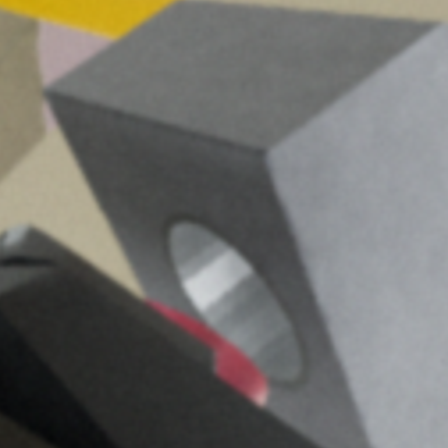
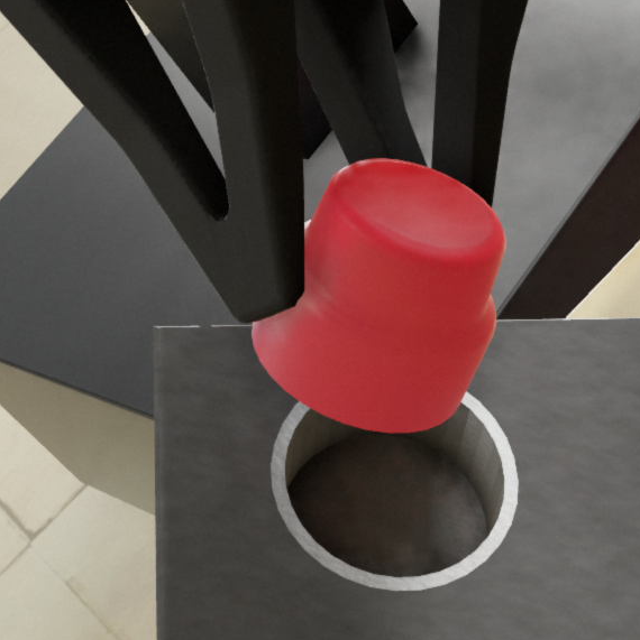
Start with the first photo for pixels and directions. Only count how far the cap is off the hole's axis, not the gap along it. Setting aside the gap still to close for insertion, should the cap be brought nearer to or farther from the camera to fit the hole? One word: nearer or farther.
farther
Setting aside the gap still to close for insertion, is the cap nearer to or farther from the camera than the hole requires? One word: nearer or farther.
nearer
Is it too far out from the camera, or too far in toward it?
Too far in toward the camera, 12 mm.
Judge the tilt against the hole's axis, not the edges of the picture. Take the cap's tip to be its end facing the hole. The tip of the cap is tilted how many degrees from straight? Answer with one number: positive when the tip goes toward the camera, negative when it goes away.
-4°
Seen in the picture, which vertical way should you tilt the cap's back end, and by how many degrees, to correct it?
Up, 21°
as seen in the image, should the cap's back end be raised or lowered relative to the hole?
it should be raised.
